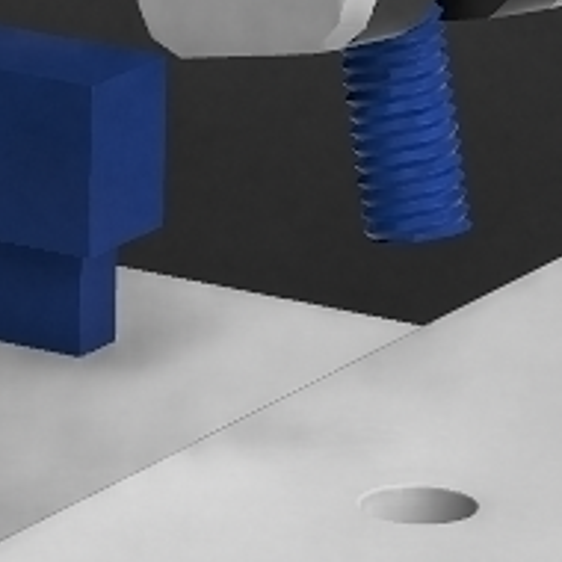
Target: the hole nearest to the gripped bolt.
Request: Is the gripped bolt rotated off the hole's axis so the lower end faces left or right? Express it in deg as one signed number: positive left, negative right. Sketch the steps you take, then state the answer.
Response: Lower end at (418, 233)
10 mm back along its center line: (400, 103)
If it were straight, that would be at (422, 106)
The difference has a component of 21.9 px left
At about 13.22 px/mm, that's 21.9 / 13.22 = 1.7 mm
Its top leans asin(1.7 / 10) = 10° that way, so its lower end points right
=> -10

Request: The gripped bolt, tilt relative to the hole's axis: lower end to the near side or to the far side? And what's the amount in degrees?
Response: 7° to the near side
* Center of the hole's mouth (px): (418, 503)
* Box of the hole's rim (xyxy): [360, 484, 476, 522]
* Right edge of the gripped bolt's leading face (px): (472, 225)
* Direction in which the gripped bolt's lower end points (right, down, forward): [0.14, 0.97, 0.18]
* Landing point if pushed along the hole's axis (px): (409, 502)
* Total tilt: 12°
